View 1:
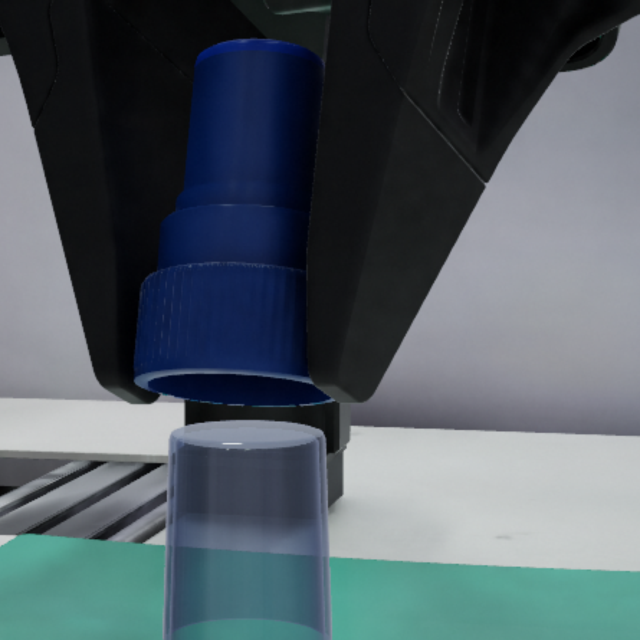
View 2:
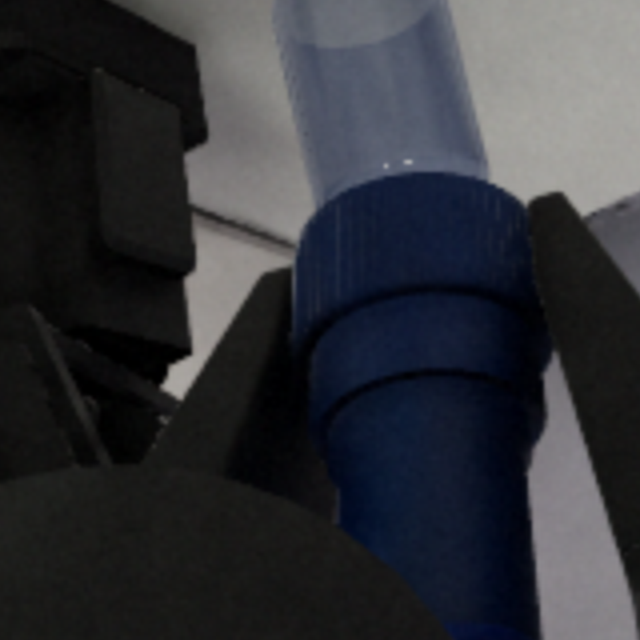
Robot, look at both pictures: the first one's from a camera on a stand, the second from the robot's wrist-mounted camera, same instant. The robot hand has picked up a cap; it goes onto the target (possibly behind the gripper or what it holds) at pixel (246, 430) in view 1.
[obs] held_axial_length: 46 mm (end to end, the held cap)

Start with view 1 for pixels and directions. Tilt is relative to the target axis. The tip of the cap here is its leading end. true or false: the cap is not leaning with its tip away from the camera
true

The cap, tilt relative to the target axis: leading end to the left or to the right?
left

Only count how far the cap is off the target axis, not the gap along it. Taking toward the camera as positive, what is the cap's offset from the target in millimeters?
1.4 mm

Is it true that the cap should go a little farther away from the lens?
Yes
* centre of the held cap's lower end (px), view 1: [240, 390]
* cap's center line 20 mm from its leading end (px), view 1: [249, 241]
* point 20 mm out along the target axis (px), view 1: [246, 278]
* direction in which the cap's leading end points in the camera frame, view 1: [-0.07, 0.99, -0.15]
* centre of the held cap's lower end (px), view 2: [419, 251]
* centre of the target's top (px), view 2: [405, 201]
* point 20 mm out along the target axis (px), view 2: [445, 373]
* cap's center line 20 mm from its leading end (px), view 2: [428, 415]
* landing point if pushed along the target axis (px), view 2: [409, 207]
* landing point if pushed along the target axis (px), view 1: [240, 432]
